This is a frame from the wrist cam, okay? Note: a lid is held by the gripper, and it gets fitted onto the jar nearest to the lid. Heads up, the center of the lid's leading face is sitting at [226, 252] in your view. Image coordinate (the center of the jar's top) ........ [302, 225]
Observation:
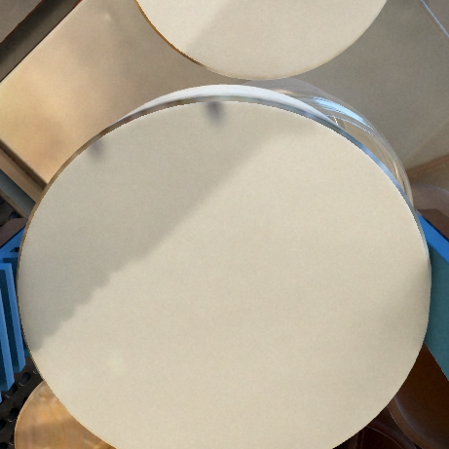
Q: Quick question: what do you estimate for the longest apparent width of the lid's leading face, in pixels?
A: 333 px
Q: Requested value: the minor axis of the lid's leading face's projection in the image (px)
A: 309 px
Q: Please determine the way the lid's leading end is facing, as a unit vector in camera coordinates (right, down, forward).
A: [0.00, -0.25, 0.97]
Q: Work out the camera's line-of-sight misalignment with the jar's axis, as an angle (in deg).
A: 21 deg
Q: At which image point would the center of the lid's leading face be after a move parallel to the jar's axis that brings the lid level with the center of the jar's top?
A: [228, 202]
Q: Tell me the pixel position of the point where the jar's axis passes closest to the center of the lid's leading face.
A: [323, 282]
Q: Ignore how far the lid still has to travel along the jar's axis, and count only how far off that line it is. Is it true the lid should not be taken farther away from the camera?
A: No
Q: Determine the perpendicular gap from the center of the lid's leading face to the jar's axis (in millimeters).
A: 19.1 mm
